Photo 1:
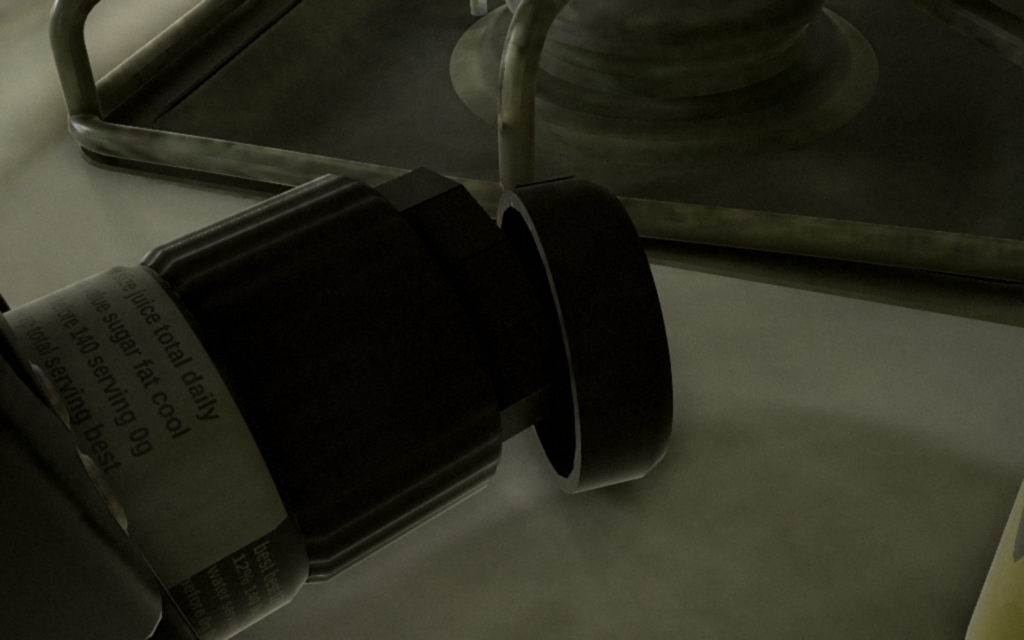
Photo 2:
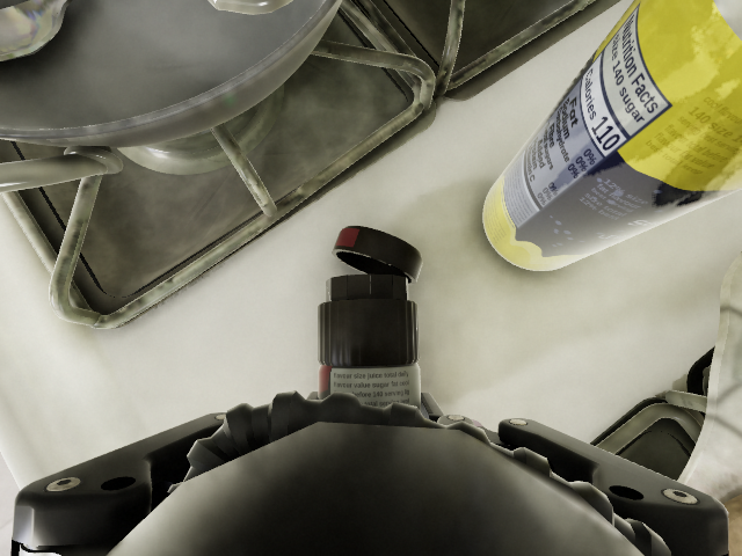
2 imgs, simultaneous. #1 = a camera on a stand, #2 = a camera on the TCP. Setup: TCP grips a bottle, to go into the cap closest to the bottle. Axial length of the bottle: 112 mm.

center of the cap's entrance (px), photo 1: (534, 342)
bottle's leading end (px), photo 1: (472, 298)
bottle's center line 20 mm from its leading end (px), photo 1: (335, 367)
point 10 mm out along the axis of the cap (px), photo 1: (462, 357)
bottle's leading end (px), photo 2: (367, 280)
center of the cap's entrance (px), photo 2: (373, 268)
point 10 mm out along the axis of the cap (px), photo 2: (366, 288)
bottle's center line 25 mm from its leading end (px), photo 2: (368, 338)
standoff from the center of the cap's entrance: 7.9 mm
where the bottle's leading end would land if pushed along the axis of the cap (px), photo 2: (373, 263)
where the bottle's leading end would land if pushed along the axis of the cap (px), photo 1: (531, 286)
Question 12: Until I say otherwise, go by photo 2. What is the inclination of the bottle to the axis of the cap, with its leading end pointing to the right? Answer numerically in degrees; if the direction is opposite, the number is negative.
-21
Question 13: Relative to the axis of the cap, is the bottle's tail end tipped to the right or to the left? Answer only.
right
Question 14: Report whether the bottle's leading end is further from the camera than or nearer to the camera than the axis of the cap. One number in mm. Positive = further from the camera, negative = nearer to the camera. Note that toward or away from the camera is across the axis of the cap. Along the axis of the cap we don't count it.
-9.4
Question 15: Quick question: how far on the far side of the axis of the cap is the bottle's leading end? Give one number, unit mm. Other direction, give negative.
-9.4
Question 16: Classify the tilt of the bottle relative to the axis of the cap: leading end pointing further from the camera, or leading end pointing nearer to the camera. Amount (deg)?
0°
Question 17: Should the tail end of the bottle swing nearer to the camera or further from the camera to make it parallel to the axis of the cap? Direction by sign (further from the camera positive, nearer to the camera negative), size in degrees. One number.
0
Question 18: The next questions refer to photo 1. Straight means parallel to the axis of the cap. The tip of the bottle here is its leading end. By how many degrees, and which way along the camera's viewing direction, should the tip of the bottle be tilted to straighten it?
16° toward the camera
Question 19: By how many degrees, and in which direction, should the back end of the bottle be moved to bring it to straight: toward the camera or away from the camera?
16°, away from the camera
